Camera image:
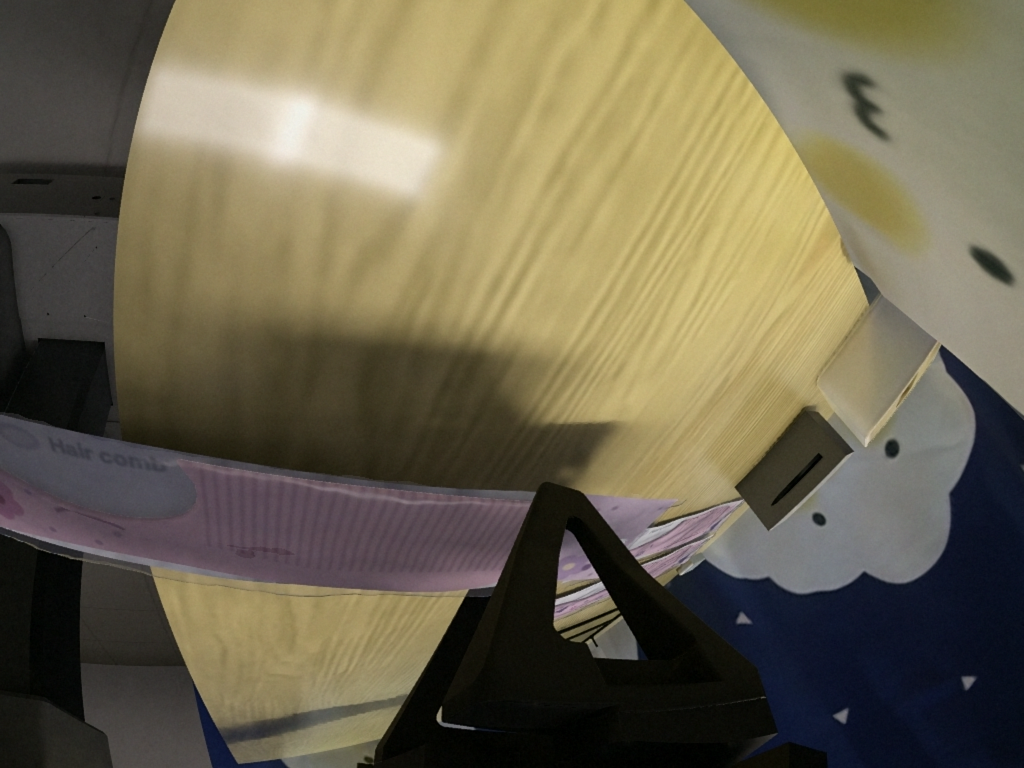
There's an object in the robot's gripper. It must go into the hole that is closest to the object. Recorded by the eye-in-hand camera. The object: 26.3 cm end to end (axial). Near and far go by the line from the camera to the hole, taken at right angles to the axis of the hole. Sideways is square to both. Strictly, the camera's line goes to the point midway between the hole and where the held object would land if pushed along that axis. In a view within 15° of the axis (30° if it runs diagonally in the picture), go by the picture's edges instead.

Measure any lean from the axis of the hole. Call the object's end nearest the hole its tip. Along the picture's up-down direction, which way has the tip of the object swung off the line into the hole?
Downward
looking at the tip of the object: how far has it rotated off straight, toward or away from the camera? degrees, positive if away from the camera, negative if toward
-5.9°
